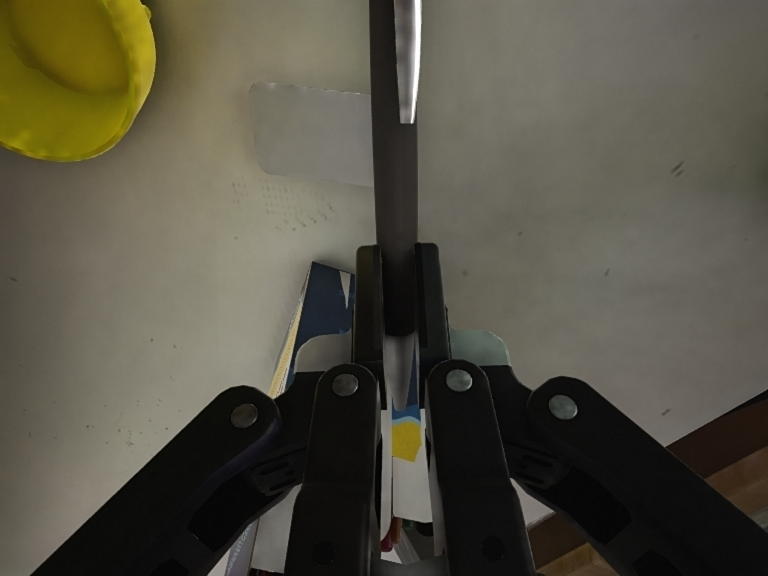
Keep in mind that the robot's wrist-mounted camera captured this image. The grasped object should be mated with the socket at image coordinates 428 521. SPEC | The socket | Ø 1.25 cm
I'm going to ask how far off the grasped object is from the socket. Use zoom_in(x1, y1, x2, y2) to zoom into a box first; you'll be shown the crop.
zoom_in(160, 186, 550, 576)
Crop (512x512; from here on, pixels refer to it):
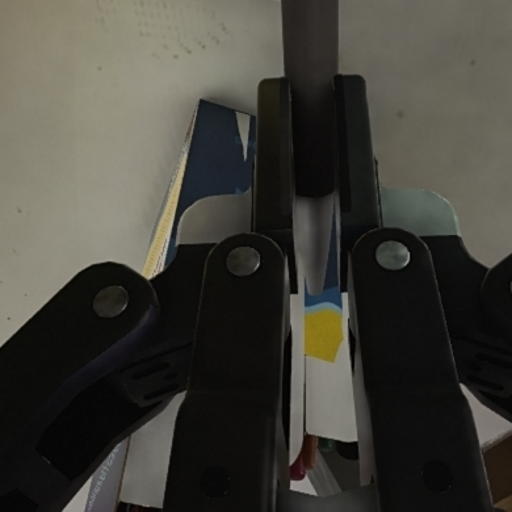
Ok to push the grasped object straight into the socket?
Not yet. Swing the grasped object's back end 3.5 degrees right and 23.1 degrees toward the camera, pivoting on its leading end. Shift the grasped object 11.9 mm right and 10.9 mm away from the camera. Then slide it straight in.
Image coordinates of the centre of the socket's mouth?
[351, 440]
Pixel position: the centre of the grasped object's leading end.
[315, 292]
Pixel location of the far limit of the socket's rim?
[352, 421]
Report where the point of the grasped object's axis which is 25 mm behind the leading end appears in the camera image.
[312, 187]
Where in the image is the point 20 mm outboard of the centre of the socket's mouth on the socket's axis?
[354, 412]
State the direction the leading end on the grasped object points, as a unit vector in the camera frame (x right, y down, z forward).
[0.03, 0.95, 0.30]
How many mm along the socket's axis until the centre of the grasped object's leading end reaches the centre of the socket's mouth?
97.1 mm
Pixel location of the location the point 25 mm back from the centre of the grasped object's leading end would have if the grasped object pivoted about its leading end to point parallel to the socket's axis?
[316, 217]
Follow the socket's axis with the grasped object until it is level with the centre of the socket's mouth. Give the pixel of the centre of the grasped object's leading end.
[313, 471]
